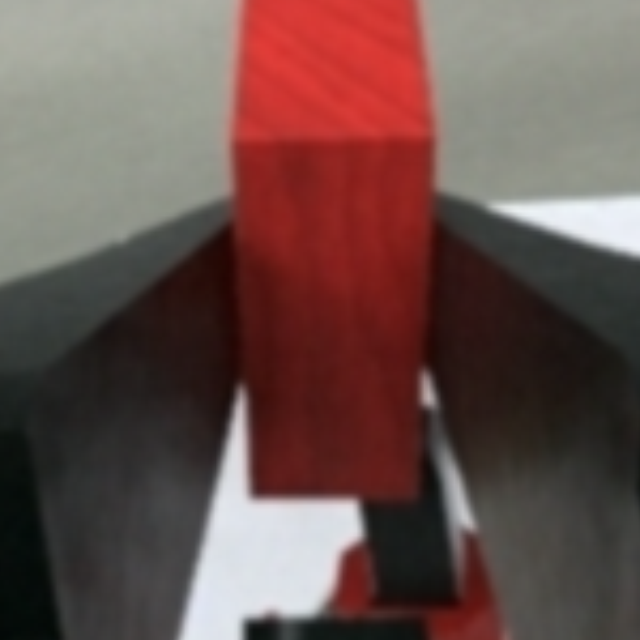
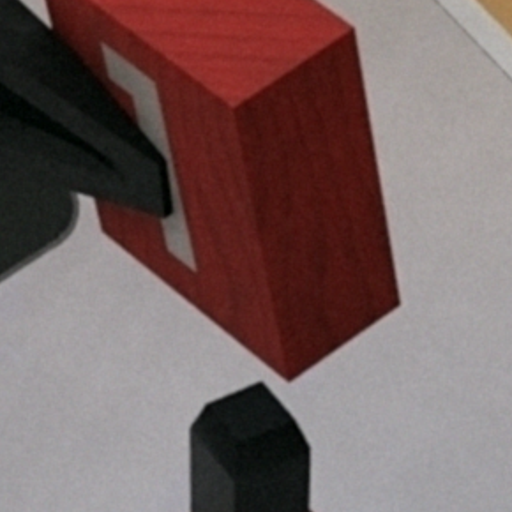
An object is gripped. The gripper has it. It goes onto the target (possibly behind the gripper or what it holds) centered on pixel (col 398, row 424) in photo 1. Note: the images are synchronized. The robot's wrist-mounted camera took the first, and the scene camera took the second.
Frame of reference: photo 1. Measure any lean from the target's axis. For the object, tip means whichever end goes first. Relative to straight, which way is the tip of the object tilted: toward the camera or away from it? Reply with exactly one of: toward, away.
away
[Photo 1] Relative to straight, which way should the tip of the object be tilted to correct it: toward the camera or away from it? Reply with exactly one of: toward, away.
toward
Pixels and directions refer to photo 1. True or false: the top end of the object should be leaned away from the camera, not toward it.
True
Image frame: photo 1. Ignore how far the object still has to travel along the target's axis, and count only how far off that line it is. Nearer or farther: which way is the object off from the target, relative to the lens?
Nearer
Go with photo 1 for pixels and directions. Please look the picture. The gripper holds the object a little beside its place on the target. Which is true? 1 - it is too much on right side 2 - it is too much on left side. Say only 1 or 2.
2
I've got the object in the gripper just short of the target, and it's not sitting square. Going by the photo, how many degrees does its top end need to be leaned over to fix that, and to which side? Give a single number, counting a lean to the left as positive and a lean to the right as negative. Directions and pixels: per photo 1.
8°
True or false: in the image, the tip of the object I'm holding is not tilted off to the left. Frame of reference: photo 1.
False
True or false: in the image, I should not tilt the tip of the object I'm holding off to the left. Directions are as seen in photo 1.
True
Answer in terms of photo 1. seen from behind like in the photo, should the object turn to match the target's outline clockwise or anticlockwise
clockwise
